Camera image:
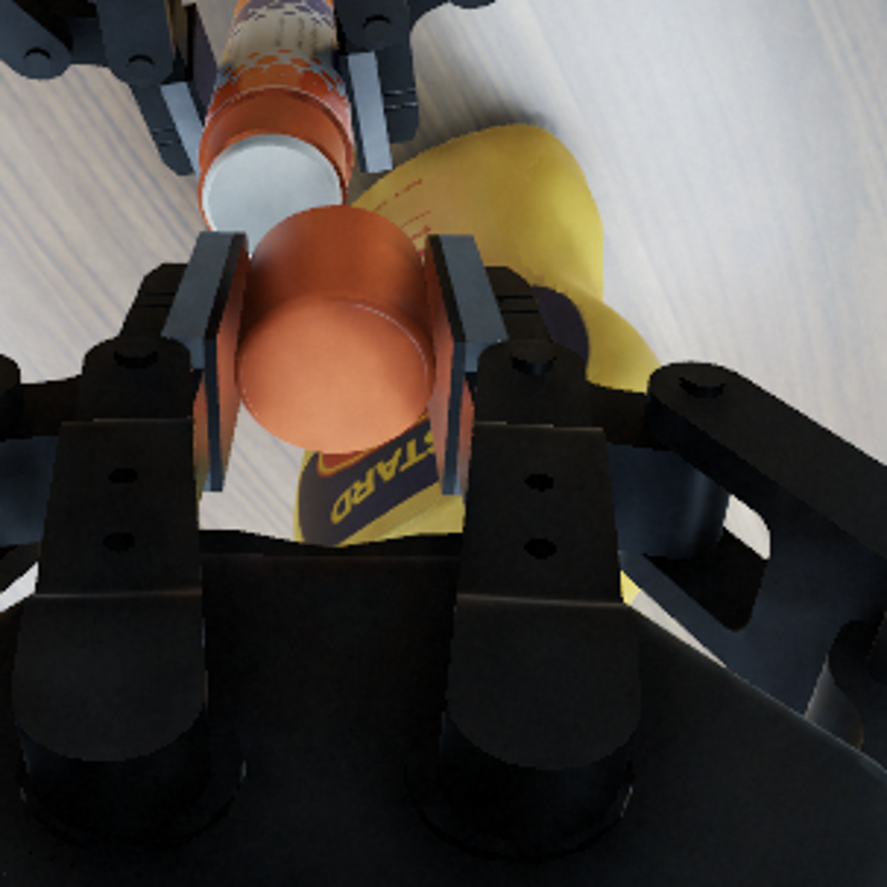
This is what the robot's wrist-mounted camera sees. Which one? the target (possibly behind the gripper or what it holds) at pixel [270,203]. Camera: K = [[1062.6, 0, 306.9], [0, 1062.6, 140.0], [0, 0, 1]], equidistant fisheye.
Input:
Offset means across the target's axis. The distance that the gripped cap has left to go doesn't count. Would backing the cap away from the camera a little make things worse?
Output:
Yes
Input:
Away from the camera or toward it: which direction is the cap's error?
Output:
Away from the camera.
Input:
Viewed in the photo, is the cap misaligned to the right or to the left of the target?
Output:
Right
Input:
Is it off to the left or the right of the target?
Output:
right
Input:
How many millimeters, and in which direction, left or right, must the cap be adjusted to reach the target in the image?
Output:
11.0 mm, left
